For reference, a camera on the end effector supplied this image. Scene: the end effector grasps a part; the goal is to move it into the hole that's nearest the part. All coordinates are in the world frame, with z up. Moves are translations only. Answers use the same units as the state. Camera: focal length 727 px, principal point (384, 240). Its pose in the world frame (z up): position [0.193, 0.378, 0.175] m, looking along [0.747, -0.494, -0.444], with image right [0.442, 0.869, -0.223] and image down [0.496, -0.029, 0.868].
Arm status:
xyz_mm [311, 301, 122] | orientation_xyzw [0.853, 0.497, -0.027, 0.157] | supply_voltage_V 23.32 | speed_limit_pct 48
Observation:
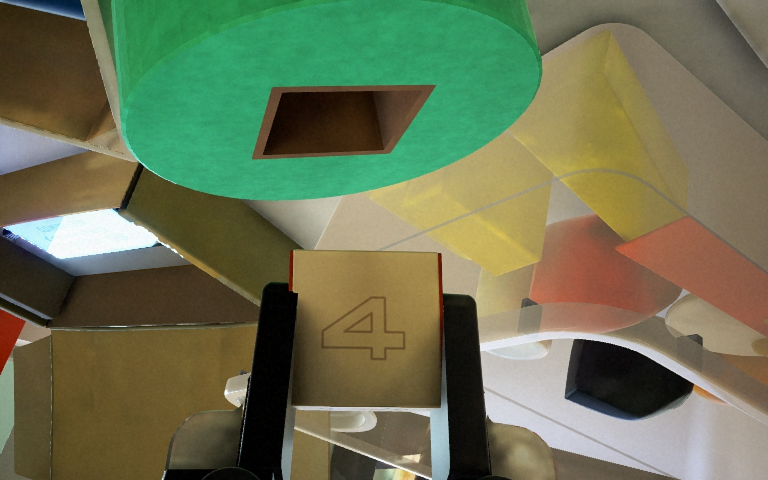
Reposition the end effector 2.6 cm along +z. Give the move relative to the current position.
[0, 0, 26]
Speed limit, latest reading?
48%
